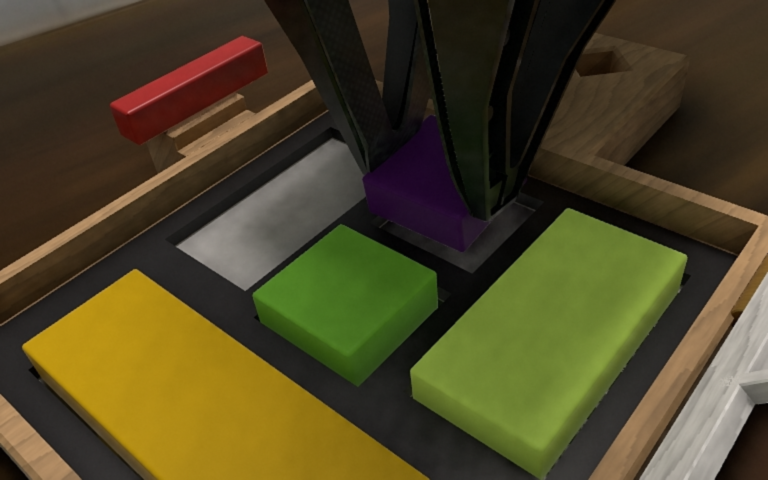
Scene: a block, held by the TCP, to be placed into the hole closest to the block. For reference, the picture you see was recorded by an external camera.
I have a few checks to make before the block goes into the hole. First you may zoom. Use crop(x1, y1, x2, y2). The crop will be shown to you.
crop(280, 120, 630, 470)
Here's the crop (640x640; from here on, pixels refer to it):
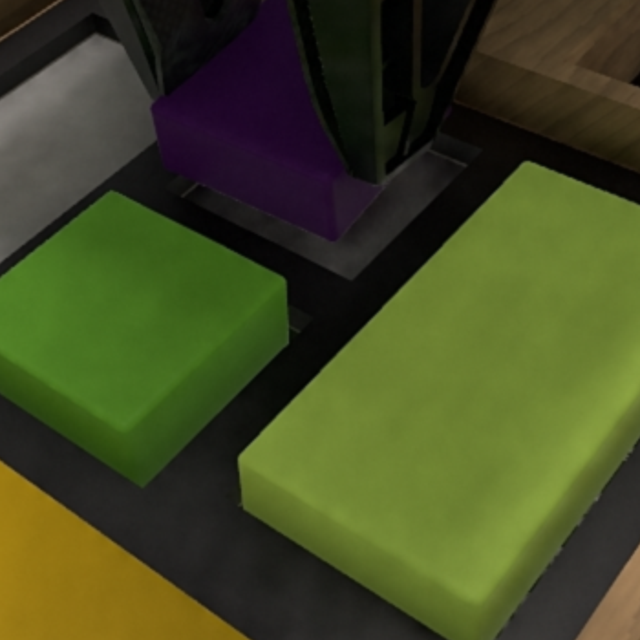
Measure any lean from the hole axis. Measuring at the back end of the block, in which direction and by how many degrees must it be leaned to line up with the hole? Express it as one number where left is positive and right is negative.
-4°
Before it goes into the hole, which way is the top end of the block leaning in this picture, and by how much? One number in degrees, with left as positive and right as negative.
4°
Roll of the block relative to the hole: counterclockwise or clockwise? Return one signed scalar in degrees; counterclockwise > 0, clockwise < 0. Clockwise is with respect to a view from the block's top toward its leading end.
+1
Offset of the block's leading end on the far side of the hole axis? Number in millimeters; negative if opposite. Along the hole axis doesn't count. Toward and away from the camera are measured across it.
+2.1
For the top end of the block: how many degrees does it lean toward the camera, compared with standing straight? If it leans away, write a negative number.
+4°
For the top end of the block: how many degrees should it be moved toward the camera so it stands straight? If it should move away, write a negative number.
-4°
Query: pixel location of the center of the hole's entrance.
(323, 168)
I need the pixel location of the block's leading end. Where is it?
(307, 141)
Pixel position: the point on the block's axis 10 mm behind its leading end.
(299, 82)
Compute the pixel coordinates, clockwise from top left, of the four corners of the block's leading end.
(161, 169), (283, 51), (453, 112), (335, 247)
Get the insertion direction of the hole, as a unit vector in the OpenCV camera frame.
[0.09, 0.74, 0.66]
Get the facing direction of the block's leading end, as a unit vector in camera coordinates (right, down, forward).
[0.16, 0.69, 0.71]
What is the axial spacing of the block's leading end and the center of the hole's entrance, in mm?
3.0
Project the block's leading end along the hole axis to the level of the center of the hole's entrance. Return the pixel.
(307, 159)
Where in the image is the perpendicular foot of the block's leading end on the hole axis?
(322, 151)
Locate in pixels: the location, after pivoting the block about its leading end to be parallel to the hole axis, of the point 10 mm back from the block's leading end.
(304, 78)
